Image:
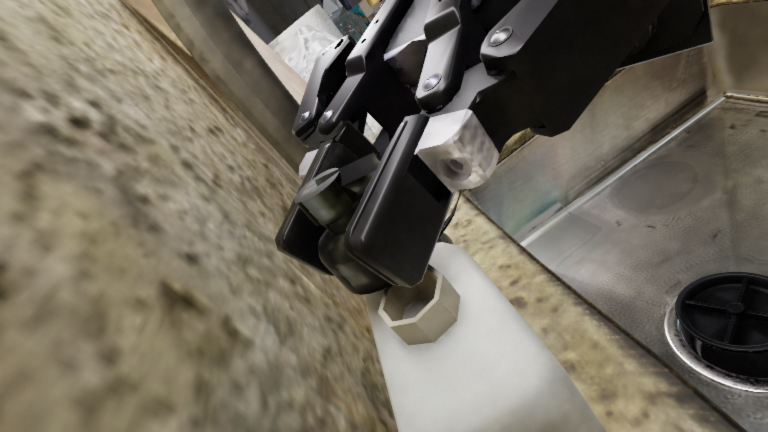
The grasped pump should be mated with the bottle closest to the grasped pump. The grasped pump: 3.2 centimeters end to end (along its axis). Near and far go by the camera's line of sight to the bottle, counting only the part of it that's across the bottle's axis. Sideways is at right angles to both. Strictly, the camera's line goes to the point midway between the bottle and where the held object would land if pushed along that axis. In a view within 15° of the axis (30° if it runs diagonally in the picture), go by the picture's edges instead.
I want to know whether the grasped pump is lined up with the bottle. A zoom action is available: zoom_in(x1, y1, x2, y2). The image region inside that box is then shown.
zoom_in(230, 140, 490, 400)
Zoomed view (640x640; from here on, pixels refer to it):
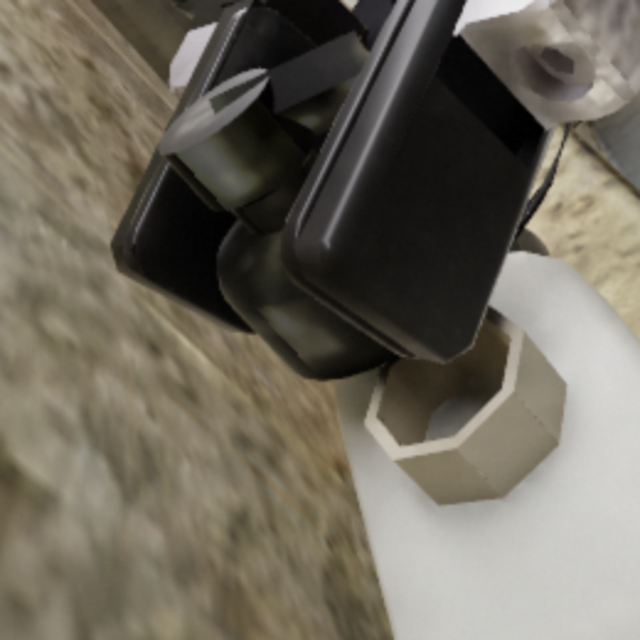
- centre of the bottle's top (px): [442, 378]
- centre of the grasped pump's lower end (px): [377, 304]
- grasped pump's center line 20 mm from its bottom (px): [273, 182]
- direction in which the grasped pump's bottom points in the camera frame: [0.56, 0.71, 0.43]
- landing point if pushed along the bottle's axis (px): [391, 320]
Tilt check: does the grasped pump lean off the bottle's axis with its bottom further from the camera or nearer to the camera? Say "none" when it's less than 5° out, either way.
none
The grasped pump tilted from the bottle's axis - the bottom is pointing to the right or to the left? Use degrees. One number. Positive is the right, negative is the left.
-1
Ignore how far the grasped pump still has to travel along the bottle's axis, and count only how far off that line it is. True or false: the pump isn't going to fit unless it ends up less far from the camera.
True
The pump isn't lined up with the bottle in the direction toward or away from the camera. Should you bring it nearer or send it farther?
Nearer
